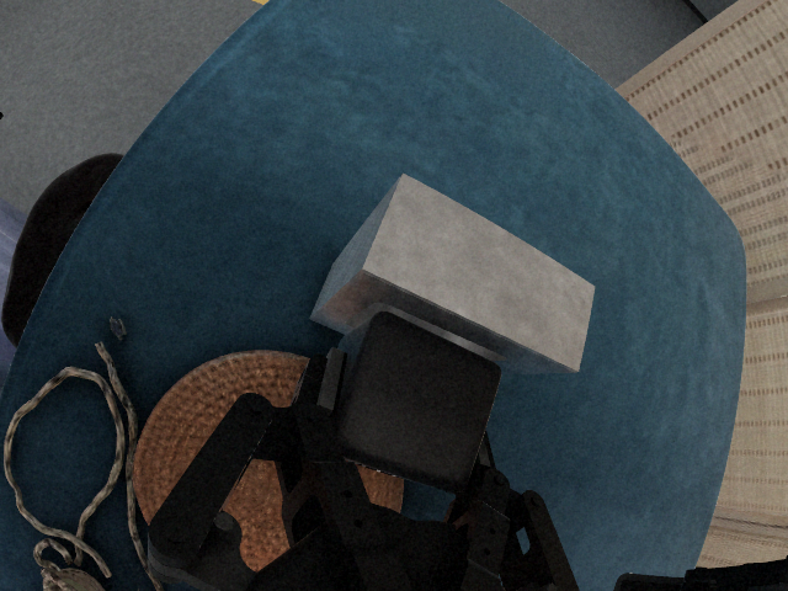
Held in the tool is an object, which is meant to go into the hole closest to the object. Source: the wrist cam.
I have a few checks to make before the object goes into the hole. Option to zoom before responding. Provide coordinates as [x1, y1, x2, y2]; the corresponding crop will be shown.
[250, 210, 570, 530]
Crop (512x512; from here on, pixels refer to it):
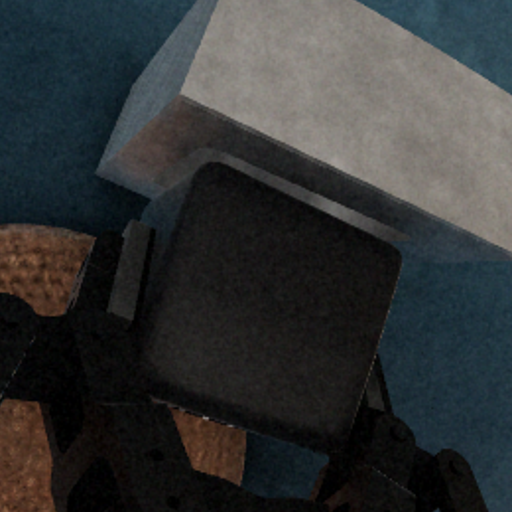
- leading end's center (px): [263, 217]
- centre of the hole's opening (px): [265, 206]
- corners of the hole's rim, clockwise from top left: [144, 178], [207, 143], [418, 239], [301, 246]
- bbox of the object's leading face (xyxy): [147, 152, 405, 258]
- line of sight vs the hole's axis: 78°
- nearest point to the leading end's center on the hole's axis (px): [261, 216]
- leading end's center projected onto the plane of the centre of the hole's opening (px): [266, 207]
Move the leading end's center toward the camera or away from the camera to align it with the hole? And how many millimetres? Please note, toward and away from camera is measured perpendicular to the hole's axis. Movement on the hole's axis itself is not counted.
Unclear from this view: somewhere between 6.0 mm toward and 6.0 mm away. A closer look or another angle would help.
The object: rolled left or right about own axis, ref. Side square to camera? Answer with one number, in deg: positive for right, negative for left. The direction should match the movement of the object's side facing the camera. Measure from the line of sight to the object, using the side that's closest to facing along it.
+20
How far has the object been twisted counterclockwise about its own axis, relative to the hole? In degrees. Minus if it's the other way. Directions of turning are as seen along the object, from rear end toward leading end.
0
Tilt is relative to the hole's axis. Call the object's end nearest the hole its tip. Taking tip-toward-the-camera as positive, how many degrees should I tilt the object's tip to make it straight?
4 degrees
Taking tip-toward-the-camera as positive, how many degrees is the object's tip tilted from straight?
-4 degrees
